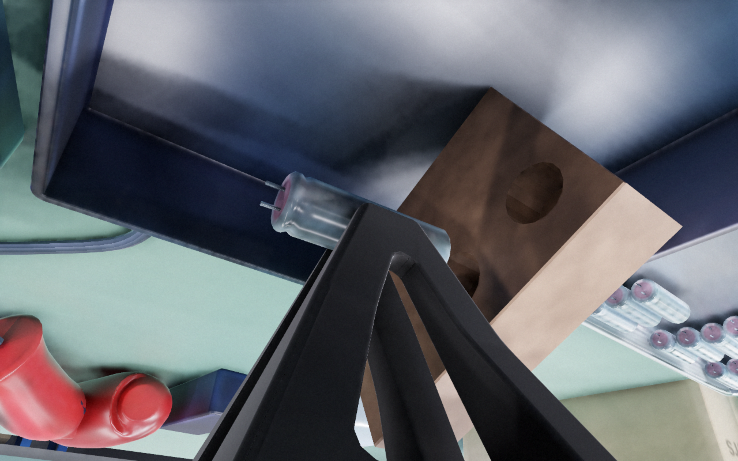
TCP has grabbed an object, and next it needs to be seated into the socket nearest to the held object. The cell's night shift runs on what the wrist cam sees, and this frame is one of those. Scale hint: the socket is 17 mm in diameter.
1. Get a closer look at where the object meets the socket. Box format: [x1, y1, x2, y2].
[160, 40, 550, 430]
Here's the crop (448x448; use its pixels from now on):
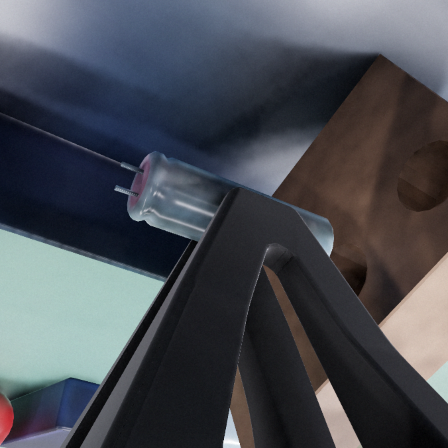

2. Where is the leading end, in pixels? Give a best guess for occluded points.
(316, 247)

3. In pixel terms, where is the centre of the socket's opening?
(339, 276)

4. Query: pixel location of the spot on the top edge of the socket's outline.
(354, 244)

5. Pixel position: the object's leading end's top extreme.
(327, 218)

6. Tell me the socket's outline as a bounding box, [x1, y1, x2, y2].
[314, 243, 367, 311]

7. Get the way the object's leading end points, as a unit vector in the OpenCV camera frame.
[0.86, 0.32, 0.40]

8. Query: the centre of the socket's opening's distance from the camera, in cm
13.8 cm

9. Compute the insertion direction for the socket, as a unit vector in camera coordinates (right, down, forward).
[0.79, 0.36, 0.49]

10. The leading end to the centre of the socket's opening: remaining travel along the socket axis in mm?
16.6 mm

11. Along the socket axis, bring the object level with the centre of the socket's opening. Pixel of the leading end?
(368, 272)

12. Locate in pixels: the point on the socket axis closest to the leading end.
(288, 254)

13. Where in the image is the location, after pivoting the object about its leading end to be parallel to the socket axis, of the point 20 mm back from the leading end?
(242, 213)

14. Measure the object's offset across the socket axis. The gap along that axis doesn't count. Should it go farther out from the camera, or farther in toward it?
Farther out from the camera, 8.3 mm.

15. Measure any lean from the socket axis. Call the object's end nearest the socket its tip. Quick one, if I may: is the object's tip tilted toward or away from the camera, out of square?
Toward

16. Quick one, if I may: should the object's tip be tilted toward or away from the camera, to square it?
Away
